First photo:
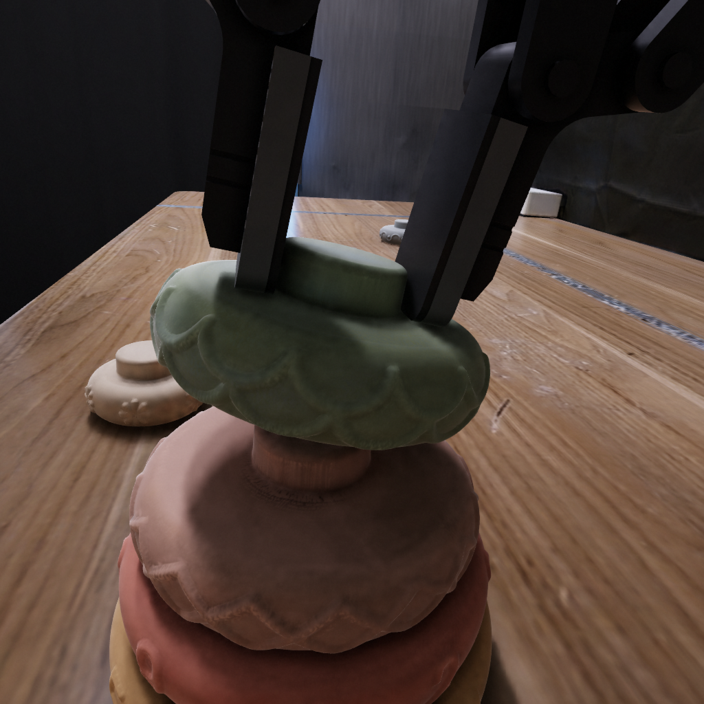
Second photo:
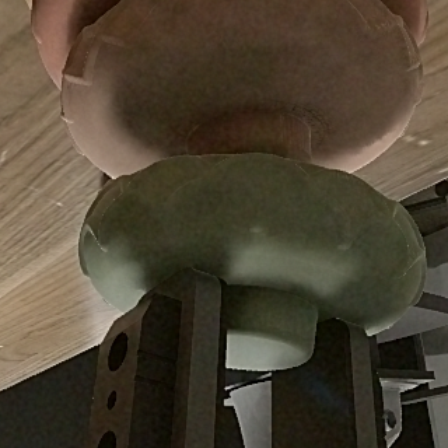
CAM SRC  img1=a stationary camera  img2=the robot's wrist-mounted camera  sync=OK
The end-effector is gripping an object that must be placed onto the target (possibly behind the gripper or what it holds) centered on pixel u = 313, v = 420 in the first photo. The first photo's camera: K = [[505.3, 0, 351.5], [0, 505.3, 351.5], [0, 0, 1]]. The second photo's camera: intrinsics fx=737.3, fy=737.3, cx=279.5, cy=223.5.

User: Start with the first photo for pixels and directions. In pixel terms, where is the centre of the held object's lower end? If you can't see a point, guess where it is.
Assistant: (315, 375)

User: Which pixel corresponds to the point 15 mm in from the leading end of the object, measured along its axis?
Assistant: (332, 307)

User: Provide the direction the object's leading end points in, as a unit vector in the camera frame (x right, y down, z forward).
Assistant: [-0.24, 0.92, 0.30]

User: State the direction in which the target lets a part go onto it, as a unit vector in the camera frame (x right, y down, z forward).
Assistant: [-0.07, 0.92, 0.39]

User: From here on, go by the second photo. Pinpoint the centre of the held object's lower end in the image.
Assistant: (256, 227)

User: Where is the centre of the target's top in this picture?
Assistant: (251, 178)

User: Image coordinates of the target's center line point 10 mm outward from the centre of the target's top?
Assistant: (256, 223)

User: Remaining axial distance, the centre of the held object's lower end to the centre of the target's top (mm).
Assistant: 11 mm

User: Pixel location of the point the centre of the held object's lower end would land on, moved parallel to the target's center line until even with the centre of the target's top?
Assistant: (251, 178)

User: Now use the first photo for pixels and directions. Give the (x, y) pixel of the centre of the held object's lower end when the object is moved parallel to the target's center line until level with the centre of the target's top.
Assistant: (314, 420)

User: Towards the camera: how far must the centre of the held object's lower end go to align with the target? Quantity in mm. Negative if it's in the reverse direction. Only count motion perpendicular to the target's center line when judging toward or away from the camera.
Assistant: 0

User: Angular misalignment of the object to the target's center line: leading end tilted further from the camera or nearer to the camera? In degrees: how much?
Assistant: 4.4 degrees nearer

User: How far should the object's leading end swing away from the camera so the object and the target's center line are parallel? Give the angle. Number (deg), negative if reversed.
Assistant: 4.4

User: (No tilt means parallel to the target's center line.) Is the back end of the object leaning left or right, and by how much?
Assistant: Right, 10.5°

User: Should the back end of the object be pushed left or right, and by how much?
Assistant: Left, 10.5°

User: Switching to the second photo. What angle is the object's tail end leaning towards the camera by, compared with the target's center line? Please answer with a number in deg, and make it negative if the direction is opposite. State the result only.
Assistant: 5.0

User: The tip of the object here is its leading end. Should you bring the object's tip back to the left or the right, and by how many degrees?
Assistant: The left, 10.2°

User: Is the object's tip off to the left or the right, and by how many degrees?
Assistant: The right, 10.2°
